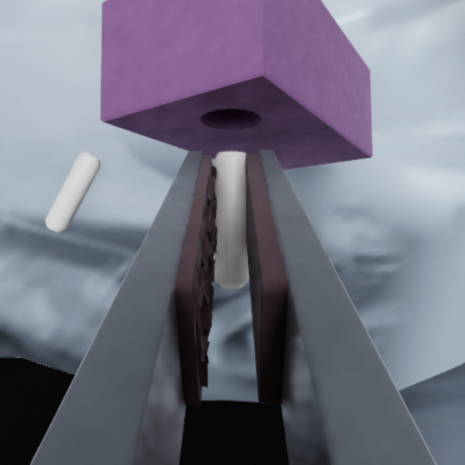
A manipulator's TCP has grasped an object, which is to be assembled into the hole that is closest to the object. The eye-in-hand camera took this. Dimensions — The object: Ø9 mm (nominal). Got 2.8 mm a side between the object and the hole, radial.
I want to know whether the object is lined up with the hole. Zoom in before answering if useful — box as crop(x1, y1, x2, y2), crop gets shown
crop(120, 30, 360, 270)
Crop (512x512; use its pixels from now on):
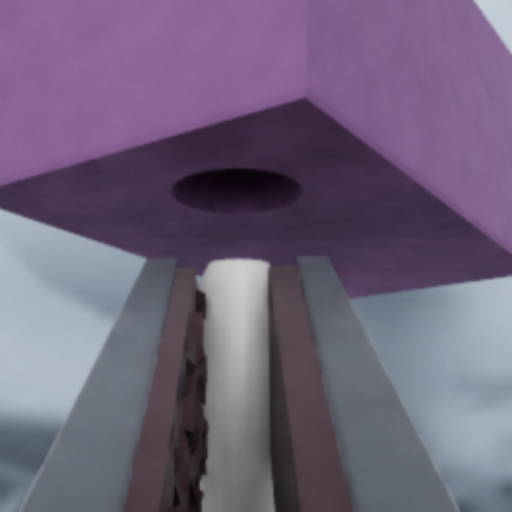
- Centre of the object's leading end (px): (238, 259)
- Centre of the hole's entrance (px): (236, 192)
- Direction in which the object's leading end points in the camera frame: [0.00, -1.00, -0.05]
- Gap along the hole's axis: 8 mm
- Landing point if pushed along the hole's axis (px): (238, 192)
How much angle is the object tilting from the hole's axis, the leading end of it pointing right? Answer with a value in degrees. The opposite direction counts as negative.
0.4
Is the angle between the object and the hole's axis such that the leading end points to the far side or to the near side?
Near side
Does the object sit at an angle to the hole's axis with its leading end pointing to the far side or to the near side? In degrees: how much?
Near side, 6.5°
